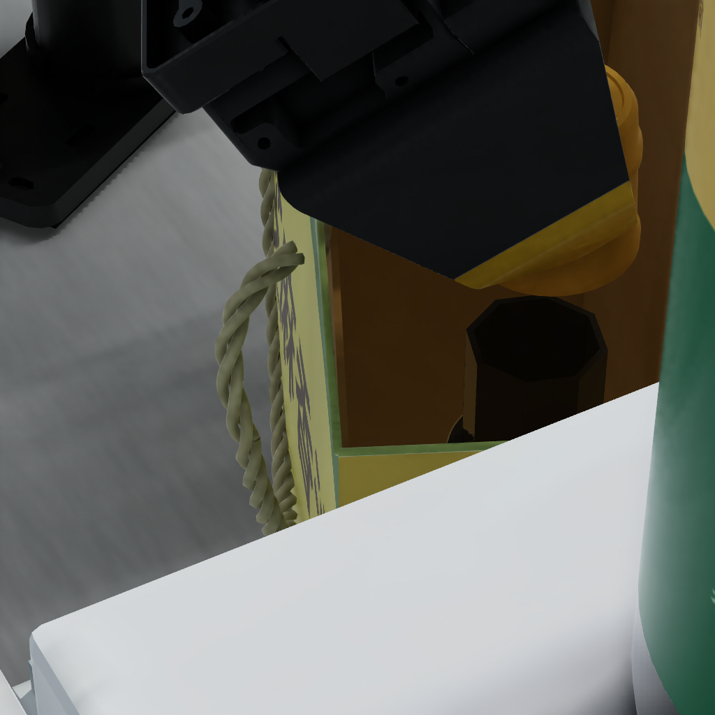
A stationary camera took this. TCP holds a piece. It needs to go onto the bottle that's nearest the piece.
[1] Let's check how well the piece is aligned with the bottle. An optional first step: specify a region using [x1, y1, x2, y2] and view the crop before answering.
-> [395, 110, 715, 430]
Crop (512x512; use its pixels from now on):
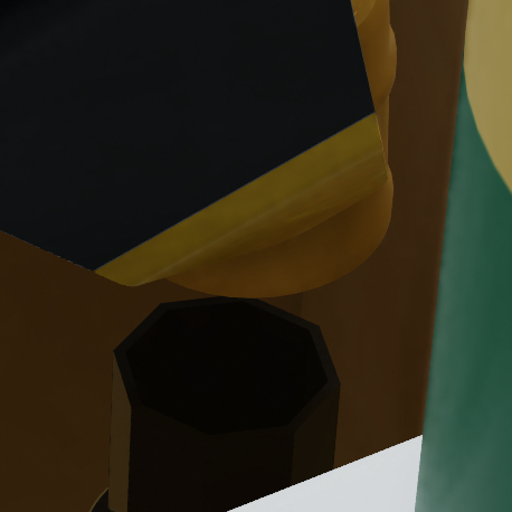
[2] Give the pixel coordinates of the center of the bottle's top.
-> x=226, y=366
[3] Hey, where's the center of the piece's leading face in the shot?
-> x=252, y=207
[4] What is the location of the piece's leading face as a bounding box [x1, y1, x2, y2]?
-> [114, 120, 391, 297]
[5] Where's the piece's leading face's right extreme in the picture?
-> x=392, y=209
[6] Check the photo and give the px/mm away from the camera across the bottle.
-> 5.4
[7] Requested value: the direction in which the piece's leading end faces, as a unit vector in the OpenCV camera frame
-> [0.06, 0.74, 0.68]
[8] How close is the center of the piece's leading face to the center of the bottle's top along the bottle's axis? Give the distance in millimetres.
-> 20.3 mm
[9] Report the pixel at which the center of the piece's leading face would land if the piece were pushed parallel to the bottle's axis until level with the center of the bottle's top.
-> x=244, y=332
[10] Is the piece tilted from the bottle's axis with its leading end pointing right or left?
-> right
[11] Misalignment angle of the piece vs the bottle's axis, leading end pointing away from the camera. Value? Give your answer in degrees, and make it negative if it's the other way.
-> 1
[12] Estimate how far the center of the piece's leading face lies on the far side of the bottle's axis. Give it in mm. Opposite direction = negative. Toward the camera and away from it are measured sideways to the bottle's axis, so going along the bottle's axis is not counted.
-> 6.7
